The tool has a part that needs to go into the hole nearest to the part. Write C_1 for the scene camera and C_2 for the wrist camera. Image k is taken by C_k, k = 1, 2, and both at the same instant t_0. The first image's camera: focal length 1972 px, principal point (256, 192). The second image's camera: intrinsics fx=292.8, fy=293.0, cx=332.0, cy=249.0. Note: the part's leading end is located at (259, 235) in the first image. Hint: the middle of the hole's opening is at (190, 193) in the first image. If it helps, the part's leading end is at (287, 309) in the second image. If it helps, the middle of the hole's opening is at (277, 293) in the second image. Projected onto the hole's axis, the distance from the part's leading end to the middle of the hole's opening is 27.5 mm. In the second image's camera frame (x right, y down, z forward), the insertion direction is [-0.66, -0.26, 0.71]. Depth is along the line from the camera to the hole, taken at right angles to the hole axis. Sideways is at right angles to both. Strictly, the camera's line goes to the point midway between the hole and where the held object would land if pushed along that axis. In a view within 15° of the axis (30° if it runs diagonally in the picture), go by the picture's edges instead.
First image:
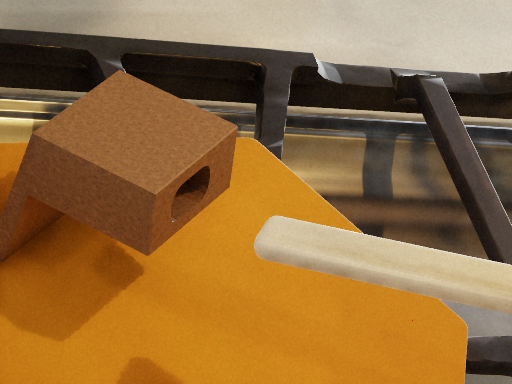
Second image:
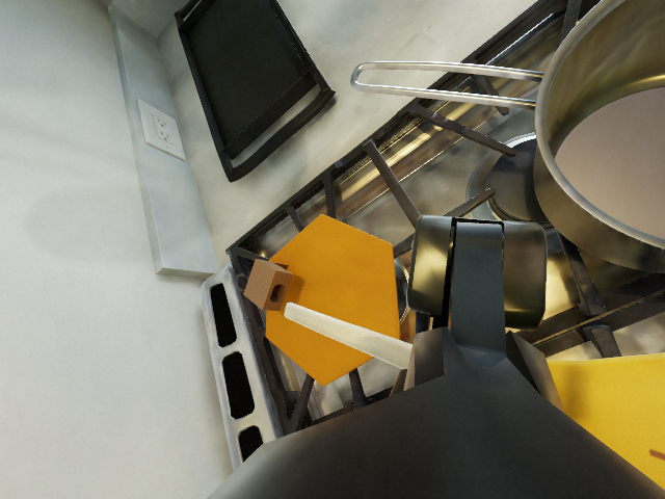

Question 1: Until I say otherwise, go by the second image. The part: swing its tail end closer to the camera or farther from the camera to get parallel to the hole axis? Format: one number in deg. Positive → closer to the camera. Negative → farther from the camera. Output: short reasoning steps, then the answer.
Leading end at (287, 309)
50 mm back along its center line: (317, 321)
If it were straight, that would be at (319, 333)
The difference has a component of 7.3 px closer to the camera
At about 0.77 px/mm, that's 7.3 / 0.77 = 9.5 mm
Its tail end leans asin(9.5 / 50) = 11° that way, so its leading end points farther from the camera
=> -11
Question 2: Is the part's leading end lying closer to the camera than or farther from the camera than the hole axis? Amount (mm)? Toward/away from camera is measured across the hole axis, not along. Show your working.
The second image: leading end at (287, 309), hole at (277, 293)
The first image: leading end at (259, 235), hole at (190, 193)
Let g be the gap along the axis, d the offset away from the second image's camera, and s the offset downward in the second image
s ≈ 7.1 mm
In the second image it looks 17.0 mm out along the axis: 0.64 g + 0.77 d - 0.01 s = 17.0
In the first image it looks 22.6 mm out along the axis: 0.92 g + 0.13 d - 0.37 s = 22.6
Solving: g = 27.5 mm, d = -0.7 mm
=> 0.7 mm closer
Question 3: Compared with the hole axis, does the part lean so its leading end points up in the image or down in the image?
Down
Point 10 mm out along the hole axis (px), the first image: (219, 208)
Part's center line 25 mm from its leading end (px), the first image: (344, 254)
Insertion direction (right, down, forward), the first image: [-0.84, -0.41, 0.36]
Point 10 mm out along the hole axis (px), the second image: (282, 296)
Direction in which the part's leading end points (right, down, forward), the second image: [-0.63, -0.04, 0.78]
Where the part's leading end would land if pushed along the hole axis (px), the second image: (272, 298)
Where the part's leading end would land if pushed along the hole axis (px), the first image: (179, 195)
